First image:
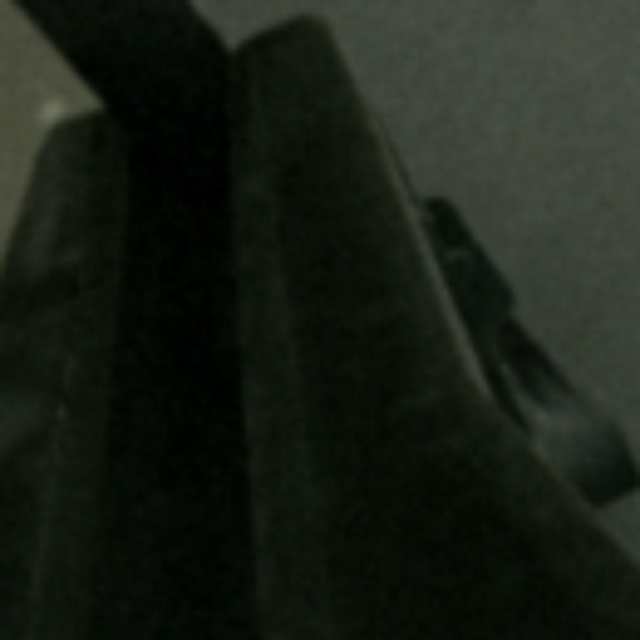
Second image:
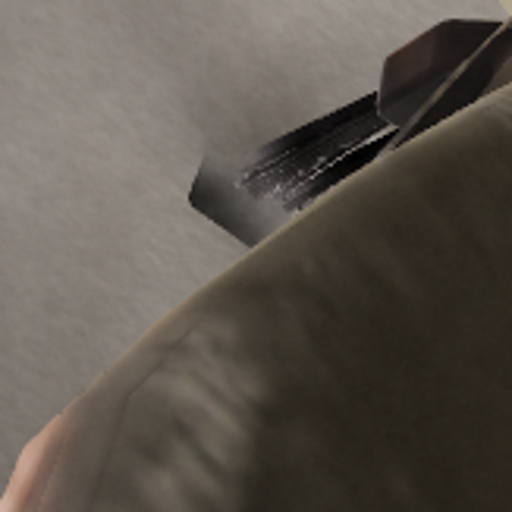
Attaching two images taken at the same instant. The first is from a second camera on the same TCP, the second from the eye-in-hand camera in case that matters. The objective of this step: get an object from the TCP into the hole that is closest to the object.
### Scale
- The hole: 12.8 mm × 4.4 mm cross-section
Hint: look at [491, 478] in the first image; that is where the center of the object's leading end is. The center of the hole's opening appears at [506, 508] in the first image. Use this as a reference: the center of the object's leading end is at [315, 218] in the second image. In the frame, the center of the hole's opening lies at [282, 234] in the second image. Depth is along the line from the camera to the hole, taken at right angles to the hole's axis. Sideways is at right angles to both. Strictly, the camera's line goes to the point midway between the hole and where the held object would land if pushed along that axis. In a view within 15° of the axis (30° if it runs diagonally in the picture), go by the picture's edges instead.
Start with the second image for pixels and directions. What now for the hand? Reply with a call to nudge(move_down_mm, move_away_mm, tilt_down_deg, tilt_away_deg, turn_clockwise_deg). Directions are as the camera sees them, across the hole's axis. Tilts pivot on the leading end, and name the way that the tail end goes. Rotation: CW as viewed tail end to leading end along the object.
nudge(-0.2, -0.2, 0, 0, 10)
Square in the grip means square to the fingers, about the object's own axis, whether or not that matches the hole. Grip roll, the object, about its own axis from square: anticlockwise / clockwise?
Anticlockwise
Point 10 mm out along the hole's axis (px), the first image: [434, 417]
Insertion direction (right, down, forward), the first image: [0.36, 0.48, 0.80]
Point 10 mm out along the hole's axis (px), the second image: [389, 171]
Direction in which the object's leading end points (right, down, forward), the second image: [-0.61, 0.41, 0.67]
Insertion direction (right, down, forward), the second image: [-0.62, 0.42, 0.67]
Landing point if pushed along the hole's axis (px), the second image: [286, 235]
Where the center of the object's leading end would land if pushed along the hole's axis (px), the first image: [511, 504]
